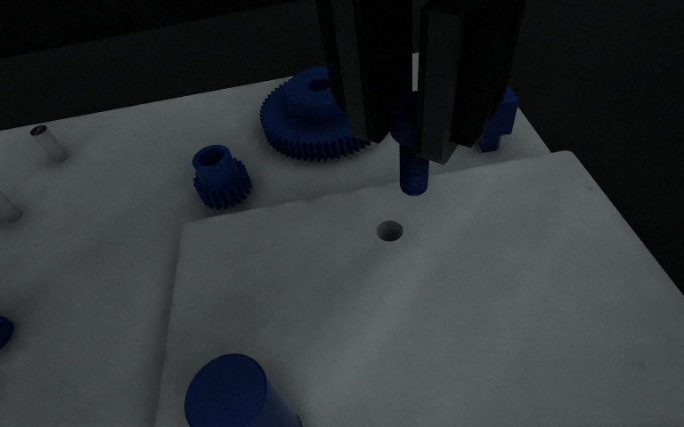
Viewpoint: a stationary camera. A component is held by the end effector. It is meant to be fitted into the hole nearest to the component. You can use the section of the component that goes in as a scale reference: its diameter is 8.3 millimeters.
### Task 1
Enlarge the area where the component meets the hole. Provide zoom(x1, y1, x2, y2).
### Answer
zoom(330, 100, 510, 280)
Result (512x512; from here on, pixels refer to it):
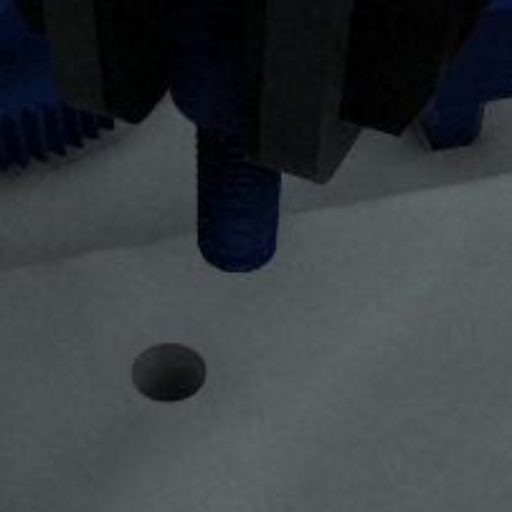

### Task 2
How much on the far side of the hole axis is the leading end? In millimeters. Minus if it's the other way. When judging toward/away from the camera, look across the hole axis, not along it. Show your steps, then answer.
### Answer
Leading end at x=236, y=244, hole at x=168, y=371
Gap along the axis ≈ 24.0 mm
Pushed straight in, it lands at x=235, y=383
Its miss has a component of 13.6 px towards the camera
Scale that way ≈ 6.54 px/mm
Offset = 13.6 / 6.54 = 2.1 mm
Final answer: -2.1

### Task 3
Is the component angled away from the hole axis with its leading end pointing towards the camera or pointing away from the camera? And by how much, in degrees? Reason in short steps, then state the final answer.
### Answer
If it were straight, the component would be seen about 44° from end-on
It's seen about 44° from end-on
Its tail end leans 44 - 44 = 0°
Final answer: 0°

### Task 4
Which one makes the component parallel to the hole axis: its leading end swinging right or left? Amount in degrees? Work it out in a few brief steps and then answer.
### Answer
Leading end at x=236, y=244
20 mm back along its center line: x=237, y=94
If it were straight, that would be at x=238, y=94
The difference has a component of 1.2 px left
At about 11.02 px/mm, that's 1.2 / 11.02 = 0.1 mm
Its tail end leans asin(0.1 / 20) = 0° that way
Final answer: 0°
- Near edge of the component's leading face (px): x=238, y=274
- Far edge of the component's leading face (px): x=235, y=216
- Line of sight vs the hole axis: 38°
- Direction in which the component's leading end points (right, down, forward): [0.12, 0.64, 0.75]
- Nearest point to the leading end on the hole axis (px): x=160, y=233
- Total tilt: 0°
